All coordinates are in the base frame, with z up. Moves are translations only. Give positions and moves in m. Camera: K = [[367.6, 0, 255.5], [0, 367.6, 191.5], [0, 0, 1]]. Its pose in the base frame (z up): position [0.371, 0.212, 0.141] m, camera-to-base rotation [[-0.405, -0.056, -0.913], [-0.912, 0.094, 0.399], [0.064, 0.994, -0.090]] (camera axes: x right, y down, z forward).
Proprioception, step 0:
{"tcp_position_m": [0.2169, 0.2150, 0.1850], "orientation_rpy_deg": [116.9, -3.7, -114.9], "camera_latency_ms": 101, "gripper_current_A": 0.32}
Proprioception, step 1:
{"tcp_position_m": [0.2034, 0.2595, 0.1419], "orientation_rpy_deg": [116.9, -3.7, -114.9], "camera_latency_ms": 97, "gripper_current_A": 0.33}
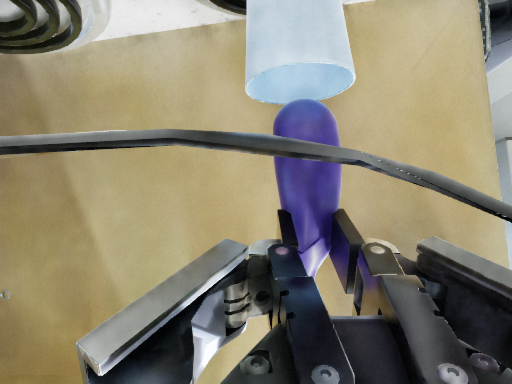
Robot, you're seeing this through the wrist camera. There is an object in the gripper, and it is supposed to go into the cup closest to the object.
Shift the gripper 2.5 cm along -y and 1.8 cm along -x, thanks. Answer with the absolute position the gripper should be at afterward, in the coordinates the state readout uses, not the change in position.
[0.1854, 0.2345, 0.1419]
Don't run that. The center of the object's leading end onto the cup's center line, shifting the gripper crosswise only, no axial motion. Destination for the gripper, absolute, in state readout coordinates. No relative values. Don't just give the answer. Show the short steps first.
Now at [0.2034, 0.2595, 0.1419]
Move by [0.0100, -0.0020, 0.0000]
x: 0.2034 + 0.0100 = 0.2134
y: 0.2595 - 0.0020 = 0.2575
z: 0.1419 + 0.0000 = 0.1419
Final answer: [0.2134, 0.2575, 0.1419]
